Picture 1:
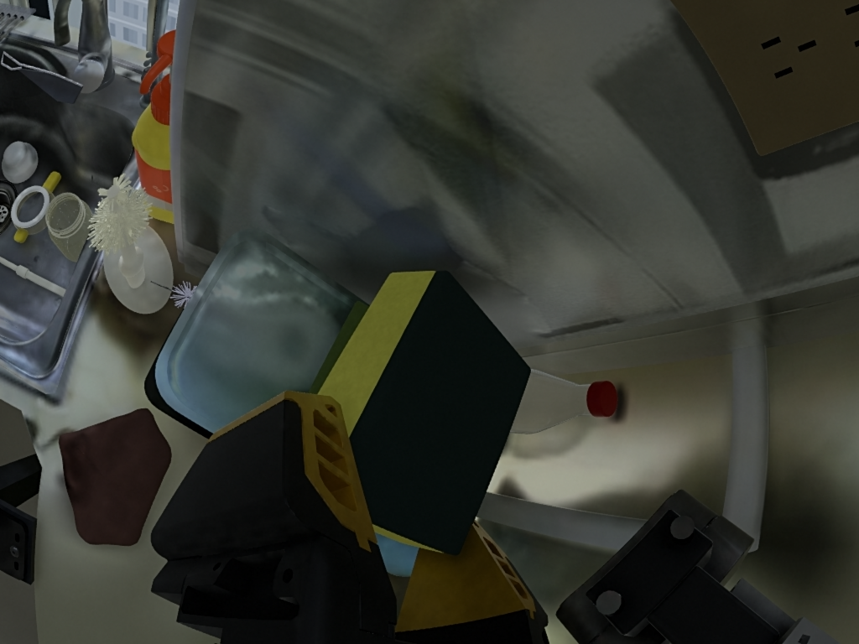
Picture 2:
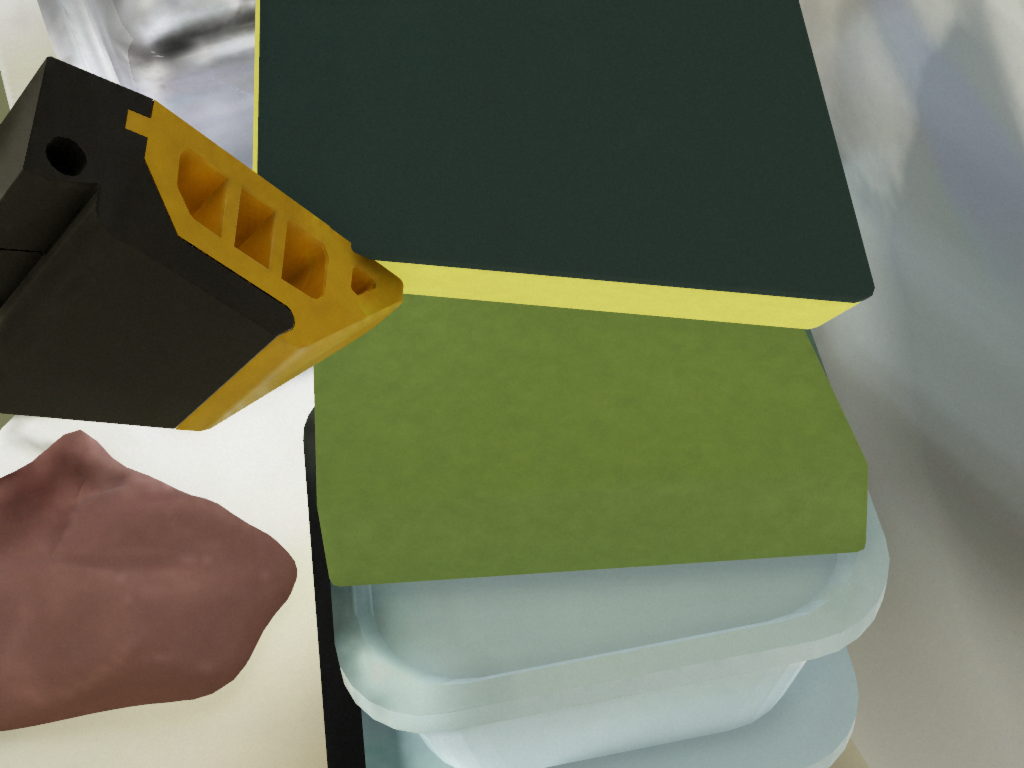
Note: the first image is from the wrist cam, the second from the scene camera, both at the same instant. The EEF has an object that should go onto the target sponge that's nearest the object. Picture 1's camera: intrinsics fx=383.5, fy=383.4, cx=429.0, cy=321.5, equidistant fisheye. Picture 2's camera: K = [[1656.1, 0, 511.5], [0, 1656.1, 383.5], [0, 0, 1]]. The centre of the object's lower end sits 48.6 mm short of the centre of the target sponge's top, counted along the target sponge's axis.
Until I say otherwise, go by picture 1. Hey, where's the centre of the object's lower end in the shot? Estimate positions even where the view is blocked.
(402, 412)

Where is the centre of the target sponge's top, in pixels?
(377, 410)

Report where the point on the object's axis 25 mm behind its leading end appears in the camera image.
(448, 414)

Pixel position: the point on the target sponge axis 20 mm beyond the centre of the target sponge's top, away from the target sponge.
(394, 411)

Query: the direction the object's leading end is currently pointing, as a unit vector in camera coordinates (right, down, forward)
[-0.74, 0.13, 0.66]

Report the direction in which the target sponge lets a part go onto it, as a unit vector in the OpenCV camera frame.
[-0.55, 0.17, 0.82]

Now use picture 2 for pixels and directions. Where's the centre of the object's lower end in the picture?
(524, 153)

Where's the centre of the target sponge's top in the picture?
(564, 362)

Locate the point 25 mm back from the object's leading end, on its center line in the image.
(536, 65)

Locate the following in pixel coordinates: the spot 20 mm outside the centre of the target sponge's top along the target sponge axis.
(561, 293)

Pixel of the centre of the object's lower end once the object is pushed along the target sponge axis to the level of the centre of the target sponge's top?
(535, 332)

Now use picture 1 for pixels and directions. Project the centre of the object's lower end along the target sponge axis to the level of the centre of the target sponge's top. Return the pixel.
(358, 409)

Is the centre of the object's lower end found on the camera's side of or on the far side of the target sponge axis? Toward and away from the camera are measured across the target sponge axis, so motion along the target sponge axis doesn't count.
Camera's side

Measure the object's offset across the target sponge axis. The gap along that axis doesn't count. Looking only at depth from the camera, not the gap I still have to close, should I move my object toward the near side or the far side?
Toward the far side.

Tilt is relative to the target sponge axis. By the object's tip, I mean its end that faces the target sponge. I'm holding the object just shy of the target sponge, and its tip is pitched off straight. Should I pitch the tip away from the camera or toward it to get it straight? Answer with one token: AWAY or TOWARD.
AWAY

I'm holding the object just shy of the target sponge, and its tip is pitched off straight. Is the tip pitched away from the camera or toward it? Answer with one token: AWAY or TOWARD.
TOWARD
